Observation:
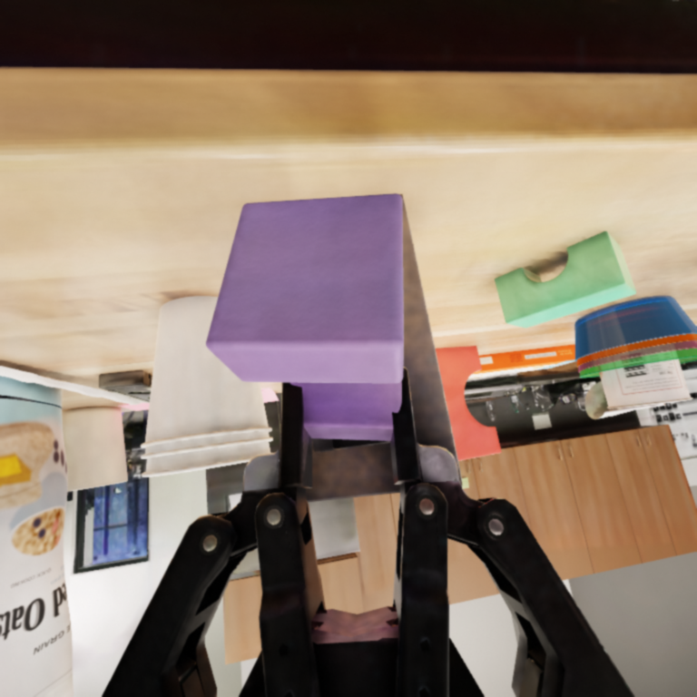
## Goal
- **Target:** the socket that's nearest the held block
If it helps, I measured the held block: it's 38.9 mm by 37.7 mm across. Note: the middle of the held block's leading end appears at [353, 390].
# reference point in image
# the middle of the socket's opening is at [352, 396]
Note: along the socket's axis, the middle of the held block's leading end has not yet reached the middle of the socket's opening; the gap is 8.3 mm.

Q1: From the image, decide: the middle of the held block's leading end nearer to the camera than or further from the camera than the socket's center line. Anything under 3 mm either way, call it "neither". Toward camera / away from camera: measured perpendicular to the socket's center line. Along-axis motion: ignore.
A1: neither

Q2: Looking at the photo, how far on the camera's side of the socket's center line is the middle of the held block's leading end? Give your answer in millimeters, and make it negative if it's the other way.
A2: 2

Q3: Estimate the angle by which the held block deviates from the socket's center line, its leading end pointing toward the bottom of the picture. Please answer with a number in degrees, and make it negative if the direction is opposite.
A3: 17

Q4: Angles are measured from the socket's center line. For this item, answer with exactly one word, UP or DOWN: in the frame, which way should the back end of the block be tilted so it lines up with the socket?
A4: DOWN

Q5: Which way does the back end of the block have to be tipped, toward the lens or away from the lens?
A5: Away from the lens

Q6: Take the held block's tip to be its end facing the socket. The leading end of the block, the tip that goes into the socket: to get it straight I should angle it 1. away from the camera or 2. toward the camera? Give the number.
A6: 2

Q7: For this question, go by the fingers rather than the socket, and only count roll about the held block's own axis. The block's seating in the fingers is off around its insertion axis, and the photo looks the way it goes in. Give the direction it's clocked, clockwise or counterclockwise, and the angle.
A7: clockwise, 6°

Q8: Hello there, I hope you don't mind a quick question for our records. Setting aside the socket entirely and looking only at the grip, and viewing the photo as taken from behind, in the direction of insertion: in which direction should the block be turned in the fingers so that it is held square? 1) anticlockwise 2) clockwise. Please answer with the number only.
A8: 1

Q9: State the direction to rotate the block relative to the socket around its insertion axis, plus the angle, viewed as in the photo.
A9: counterclockwise, 9°

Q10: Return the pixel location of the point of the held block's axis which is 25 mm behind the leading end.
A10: [344, 363]

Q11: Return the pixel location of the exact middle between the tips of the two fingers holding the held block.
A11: [345, 375]

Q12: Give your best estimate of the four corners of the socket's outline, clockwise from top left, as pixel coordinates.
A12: [303, 358], [390, 339], [408, 440], [314, 453]

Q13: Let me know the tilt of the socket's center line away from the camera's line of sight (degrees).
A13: 16°

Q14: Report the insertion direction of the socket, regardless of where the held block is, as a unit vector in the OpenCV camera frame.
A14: [0.28, 0.19, 0.94]

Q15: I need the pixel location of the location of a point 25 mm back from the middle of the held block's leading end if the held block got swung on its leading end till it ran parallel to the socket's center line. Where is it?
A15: [332, 383]

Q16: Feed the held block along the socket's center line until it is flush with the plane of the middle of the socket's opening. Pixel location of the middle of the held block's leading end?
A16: [358, 392]
